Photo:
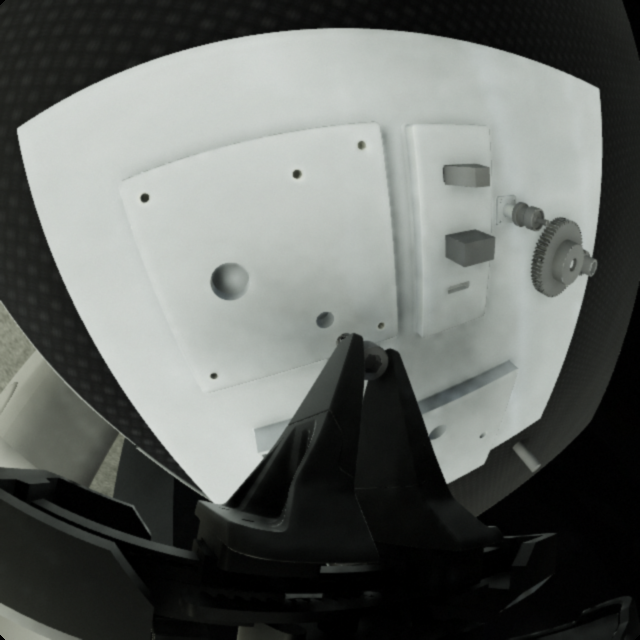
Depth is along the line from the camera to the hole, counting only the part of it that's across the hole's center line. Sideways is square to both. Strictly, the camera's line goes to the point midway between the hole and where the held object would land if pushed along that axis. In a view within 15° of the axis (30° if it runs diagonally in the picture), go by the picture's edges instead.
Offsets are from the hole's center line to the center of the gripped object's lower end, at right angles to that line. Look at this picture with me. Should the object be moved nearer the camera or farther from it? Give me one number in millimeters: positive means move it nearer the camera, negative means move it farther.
+1.3 mm
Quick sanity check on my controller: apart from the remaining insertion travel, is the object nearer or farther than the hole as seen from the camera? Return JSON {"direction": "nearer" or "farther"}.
{"direction": "farther"}
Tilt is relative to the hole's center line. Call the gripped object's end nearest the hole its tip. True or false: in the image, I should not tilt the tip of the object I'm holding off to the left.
True
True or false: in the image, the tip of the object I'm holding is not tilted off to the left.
False
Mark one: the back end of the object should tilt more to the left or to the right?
left
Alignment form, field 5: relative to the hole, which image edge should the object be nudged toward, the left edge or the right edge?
Left edge
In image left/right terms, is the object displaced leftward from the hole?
No
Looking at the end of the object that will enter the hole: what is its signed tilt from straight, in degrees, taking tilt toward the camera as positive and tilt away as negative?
-13°
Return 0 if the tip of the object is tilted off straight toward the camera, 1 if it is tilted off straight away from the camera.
1
